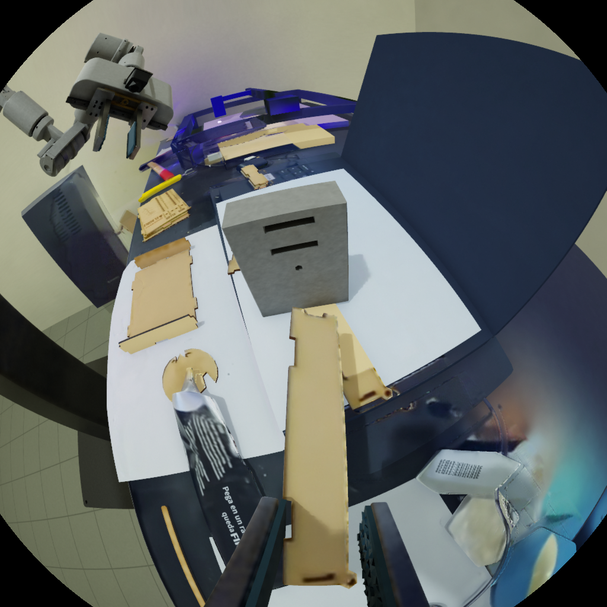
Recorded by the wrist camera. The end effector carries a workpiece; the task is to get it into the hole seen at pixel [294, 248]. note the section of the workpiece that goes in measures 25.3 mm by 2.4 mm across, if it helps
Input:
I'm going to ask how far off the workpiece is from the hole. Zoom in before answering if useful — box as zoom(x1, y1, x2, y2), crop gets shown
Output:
zoom(190, 150, 520, 480)
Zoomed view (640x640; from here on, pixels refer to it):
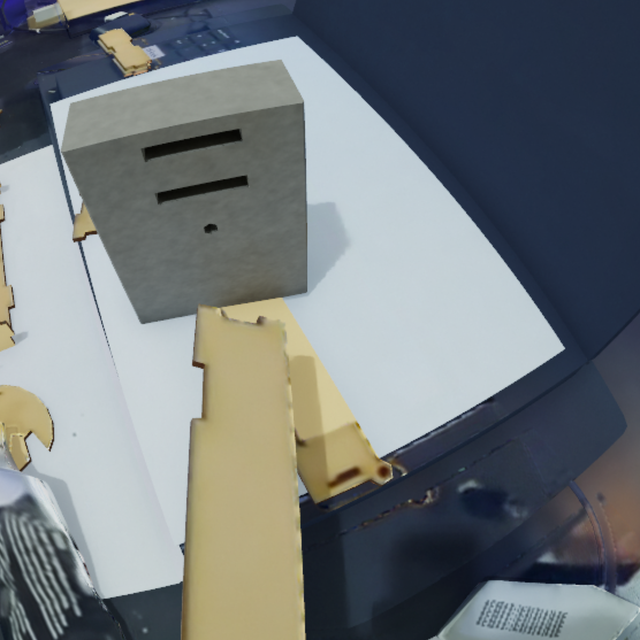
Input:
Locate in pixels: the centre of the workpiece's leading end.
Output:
[241, 314]
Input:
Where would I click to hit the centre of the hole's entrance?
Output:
[202, 190]
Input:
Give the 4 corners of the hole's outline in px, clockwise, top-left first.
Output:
[154, 193], [247, 174], [249, 187], [158, 205]
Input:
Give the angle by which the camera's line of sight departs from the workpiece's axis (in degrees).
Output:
50 degrees
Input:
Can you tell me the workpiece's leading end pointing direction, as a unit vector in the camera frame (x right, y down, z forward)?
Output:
[0.02, -0.75, 0.66]
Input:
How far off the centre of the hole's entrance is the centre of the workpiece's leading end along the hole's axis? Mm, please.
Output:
35.5 mm
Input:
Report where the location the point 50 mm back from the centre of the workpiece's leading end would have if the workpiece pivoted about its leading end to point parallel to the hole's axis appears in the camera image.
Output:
[275, 491]
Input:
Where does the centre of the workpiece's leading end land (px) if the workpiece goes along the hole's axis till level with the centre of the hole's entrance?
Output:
[223, 224]
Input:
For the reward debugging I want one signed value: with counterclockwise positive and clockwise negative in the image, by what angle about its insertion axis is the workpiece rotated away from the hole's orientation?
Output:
-23°
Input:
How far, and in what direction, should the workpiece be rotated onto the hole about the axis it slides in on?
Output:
23 degrees counterclockwise
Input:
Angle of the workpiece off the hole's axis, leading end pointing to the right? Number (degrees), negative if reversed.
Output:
8
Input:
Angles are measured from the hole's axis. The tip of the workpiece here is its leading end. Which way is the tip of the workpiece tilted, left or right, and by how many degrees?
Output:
Right, 8 degrees
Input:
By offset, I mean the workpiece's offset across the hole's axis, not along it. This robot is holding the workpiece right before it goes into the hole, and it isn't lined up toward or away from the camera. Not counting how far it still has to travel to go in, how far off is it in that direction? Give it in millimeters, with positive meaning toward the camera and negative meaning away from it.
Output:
-16.2 mm
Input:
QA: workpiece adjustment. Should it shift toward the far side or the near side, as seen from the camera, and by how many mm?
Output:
Near side, 16.2 mm
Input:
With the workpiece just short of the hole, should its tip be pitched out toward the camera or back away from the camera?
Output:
Out toward the camera
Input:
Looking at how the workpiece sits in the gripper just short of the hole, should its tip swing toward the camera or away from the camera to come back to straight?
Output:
Its tip should swing 5° toward the camera.
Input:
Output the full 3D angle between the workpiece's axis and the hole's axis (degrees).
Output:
10 degrees
